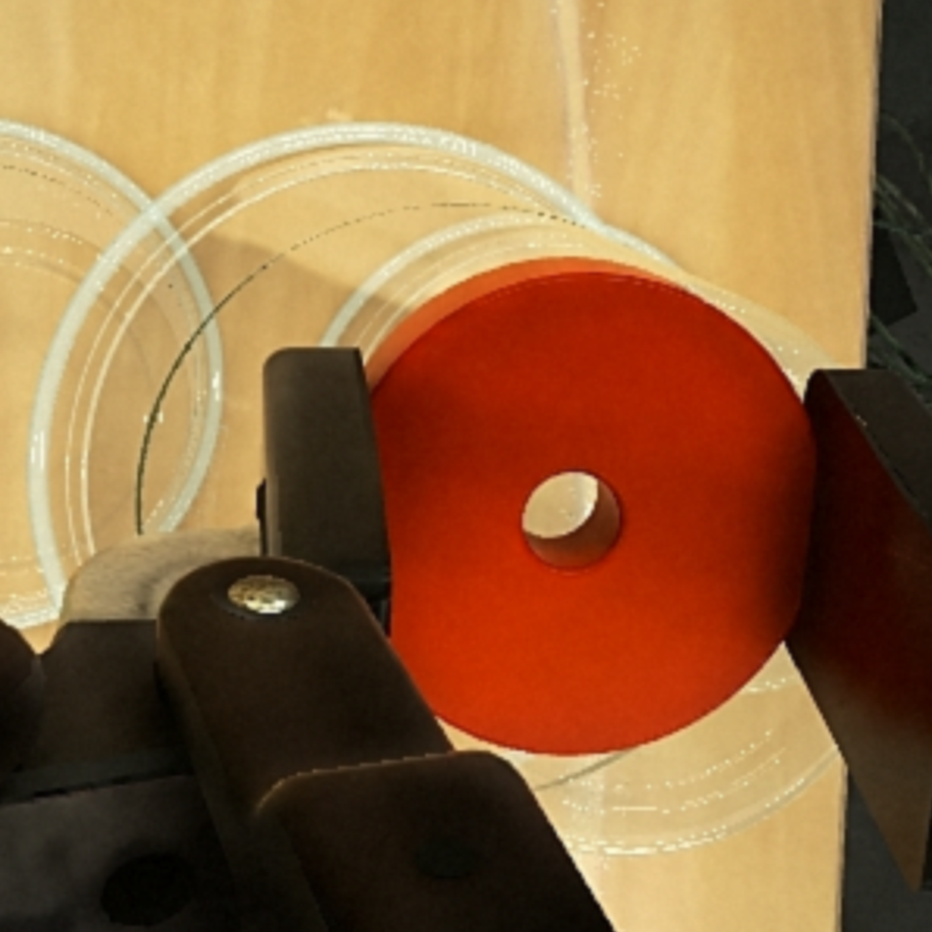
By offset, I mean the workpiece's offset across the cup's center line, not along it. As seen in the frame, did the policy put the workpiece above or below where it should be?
Above

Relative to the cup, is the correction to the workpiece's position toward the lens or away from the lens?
Away from the lens

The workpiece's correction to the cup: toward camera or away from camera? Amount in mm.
Away from camera, 16 mm.

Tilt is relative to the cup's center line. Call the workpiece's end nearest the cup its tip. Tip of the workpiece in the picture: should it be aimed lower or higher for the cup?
lower

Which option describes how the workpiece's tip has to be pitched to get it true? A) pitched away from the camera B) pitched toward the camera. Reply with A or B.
B
